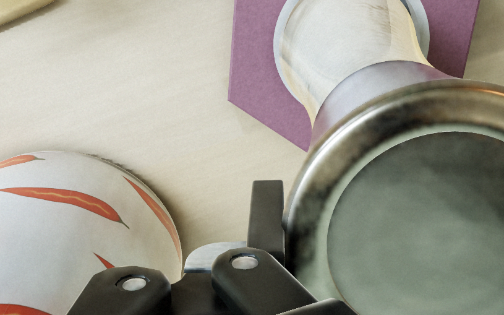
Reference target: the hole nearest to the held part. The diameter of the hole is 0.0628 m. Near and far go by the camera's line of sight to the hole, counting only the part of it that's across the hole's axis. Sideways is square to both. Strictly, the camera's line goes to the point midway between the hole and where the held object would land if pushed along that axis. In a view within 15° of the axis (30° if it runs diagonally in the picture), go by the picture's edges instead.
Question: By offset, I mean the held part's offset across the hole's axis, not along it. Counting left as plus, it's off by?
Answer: 3 mm
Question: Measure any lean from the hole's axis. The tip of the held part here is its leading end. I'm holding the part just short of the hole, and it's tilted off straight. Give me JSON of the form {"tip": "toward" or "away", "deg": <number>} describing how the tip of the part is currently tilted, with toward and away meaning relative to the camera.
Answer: {"tip": "away", "deg": 3}
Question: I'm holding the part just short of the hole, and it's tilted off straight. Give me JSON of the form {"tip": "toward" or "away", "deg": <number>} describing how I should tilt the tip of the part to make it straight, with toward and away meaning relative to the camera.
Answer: {"tip": "toward", "deg": 3}
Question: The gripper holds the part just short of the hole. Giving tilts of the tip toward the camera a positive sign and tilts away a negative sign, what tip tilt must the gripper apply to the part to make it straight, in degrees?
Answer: +3°
